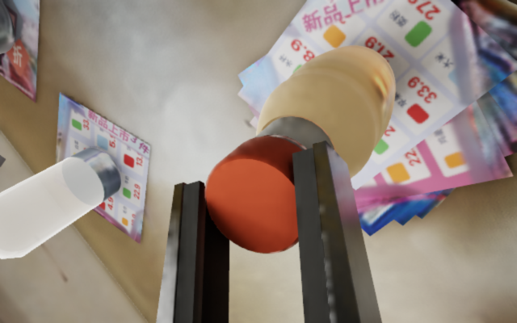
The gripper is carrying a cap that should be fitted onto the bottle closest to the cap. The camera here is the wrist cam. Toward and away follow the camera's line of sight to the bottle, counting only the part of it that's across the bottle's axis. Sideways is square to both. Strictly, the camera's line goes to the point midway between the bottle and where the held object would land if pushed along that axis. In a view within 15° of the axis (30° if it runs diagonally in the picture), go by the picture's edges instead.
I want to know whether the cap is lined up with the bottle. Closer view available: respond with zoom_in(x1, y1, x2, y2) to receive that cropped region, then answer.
zoom_in(200, 110, 360, 270)
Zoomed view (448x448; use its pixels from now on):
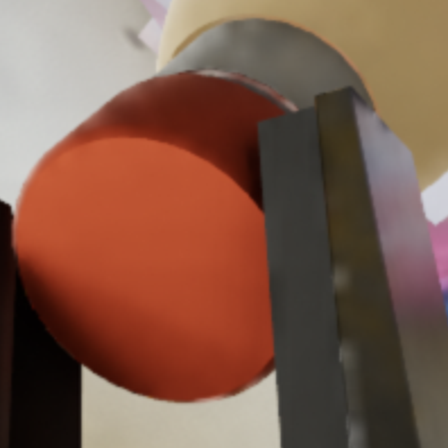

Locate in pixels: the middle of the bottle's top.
(224, 177)

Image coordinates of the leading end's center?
(200, 208)

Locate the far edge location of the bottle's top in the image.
(164, 249)

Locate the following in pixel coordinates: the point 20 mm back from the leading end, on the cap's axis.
(147, 274)

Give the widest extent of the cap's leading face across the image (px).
282 px

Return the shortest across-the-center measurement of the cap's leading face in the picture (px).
237 px

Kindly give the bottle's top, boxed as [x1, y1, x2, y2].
[115, 61, 343, 283]

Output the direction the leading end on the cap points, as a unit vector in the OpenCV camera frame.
[0.36, -0.37, 0.86]

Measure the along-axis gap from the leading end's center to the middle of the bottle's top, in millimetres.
6.4 mm

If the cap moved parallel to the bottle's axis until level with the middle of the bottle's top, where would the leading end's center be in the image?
(217, 187)

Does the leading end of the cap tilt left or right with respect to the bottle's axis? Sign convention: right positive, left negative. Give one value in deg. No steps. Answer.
-1

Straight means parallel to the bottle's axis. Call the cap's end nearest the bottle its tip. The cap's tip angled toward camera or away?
away

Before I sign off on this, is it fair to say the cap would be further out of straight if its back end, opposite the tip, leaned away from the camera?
No

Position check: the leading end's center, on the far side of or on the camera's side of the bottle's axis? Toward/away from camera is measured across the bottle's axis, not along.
Far side

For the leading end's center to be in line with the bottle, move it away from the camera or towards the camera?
Towards
